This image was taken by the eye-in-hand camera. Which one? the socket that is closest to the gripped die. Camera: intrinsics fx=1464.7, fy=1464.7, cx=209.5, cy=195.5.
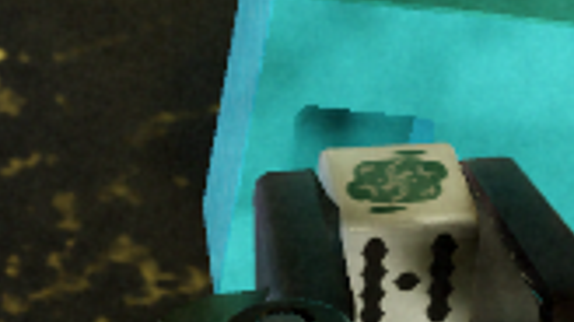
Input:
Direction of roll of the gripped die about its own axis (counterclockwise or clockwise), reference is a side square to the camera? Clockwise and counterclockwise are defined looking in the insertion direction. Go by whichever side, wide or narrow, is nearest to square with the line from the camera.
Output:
Clockwise

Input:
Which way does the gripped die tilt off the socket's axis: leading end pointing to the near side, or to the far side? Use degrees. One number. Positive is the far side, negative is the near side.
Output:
-3

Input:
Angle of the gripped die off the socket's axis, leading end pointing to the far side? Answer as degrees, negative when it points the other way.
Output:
-3

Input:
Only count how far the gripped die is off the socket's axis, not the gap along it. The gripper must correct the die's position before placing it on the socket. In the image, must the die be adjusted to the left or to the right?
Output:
To the left

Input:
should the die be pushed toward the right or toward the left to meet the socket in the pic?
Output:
toward the left

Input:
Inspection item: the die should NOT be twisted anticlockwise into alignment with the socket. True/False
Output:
True

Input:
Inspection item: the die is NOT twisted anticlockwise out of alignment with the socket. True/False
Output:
False

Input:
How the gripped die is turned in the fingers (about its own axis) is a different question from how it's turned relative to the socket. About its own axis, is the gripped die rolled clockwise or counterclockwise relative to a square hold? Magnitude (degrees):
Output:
Clockwise, 1°

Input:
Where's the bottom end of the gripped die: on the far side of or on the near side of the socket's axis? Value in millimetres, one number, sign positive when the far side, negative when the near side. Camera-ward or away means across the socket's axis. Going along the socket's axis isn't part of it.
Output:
-2.6

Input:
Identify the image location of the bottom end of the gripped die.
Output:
[381, 197]

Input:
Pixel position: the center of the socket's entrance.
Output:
[354, 173]

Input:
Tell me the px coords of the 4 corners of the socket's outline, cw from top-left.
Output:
[298, 104], [439, 119], [407, 238], [273, 226]

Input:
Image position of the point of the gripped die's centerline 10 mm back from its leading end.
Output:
[397, 247]

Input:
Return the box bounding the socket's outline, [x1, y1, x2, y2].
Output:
[273, 104, 439, 238]

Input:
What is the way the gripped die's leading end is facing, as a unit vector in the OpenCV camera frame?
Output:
[-0.09, -0.56, 0.82]

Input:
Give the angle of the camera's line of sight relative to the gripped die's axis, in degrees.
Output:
36°

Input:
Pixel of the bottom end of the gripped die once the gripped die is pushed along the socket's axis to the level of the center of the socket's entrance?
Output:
[366, 151]

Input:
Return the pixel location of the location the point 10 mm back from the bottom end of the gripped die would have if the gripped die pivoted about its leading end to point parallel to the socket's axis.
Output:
[396, 243]
